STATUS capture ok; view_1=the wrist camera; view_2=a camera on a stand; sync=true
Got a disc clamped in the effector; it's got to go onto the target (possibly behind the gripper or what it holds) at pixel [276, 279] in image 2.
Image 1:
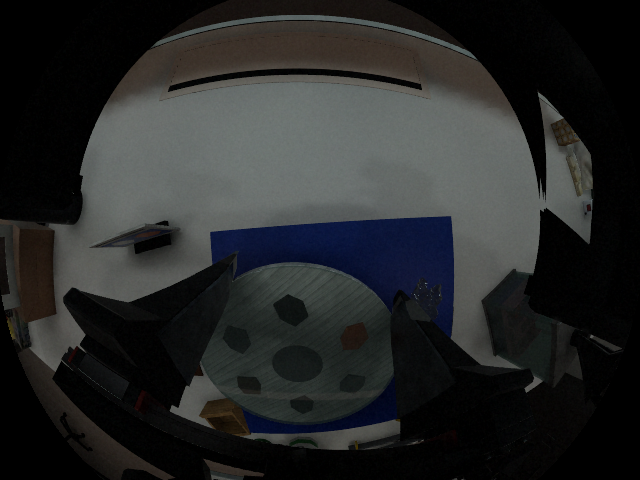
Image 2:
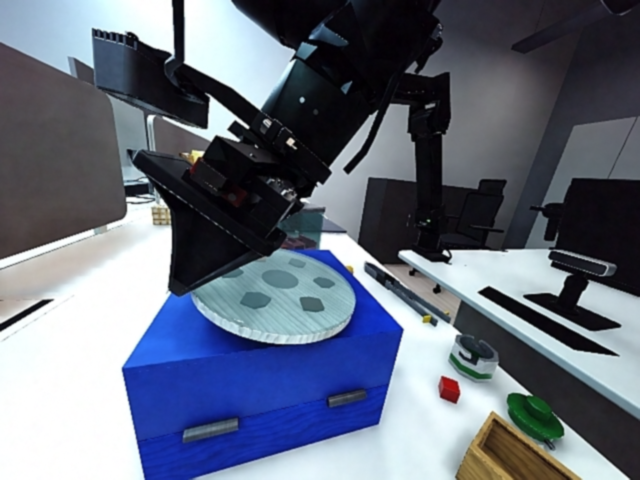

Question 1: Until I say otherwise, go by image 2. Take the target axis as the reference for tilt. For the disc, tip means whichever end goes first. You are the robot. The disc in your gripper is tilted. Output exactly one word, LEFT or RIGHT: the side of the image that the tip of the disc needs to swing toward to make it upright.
RIGHT
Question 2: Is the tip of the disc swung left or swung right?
It's swung left.
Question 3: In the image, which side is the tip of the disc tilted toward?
Left
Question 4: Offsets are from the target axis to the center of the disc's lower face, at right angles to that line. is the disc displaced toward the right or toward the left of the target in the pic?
toward the right
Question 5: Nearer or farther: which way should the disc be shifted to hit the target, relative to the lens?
Farther
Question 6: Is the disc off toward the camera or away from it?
toward
